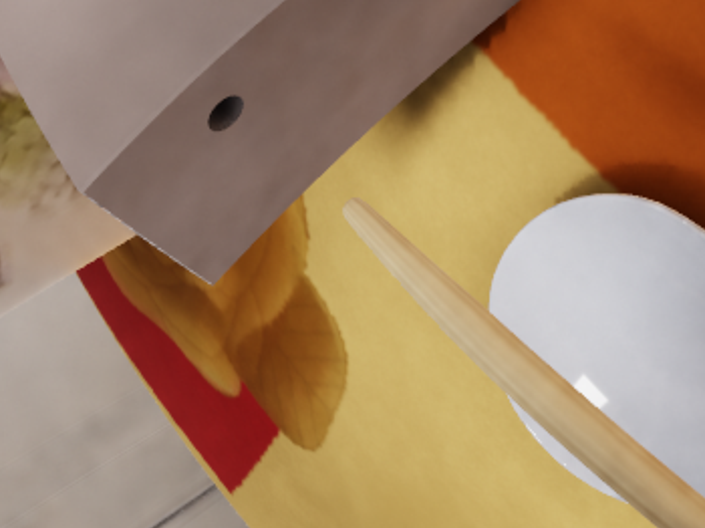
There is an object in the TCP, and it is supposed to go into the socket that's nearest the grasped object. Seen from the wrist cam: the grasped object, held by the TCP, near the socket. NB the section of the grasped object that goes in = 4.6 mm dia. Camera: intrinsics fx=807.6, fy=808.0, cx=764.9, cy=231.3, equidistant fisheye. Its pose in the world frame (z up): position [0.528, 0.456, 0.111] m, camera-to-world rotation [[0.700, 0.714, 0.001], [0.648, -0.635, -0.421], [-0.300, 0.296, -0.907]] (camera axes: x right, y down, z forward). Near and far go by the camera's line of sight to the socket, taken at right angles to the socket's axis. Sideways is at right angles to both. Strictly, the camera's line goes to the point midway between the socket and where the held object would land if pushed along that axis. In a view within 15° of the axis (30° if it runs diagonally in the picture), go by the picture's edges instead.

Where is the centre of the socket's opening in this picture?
(225, 113)

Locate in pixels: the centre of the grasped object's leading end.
(349, 204)

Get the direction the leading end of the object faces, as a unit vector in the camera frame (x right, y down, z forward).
[-0.76, -0.65, 0.04]

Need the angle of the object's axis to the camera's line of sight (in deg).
65 degrees

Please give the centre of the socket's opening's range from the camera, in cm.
10.1 cm

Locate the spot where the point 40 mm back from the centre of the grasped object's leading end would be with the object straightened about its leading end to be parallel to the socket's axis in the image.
(631, 471)

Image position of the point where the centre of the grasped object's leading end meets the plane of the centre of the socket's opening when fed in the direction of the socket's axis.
(239, 82)

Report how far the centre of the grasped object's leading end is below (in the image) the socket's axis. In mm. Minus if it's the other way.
-4

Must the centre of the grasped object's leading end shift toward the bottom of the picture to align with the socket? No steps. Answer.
Yes

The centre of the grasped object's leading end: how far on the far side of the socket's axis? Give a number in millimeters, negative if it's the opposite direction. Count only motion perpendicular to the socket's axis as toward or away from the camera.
-3

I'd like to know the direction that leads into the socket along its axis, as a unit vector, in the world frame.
[-1.00, -0.09, 0.00]

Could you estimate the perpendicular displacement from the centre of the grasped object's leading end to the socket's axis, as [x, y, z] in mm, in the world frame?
[0.4, -4.4, 0.7]

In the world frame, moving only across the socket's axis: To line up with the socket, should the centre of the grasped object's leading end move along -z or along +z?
+z

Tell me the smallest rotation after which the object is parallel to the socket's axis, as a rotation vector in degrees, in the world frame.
[0, 0, 0]

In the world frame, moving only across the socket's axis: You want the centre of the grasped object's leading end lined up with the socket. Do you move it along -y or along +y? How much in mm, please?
-y, 4 mm

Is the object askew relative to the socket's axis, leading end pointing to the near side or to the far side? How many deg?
0 degrees
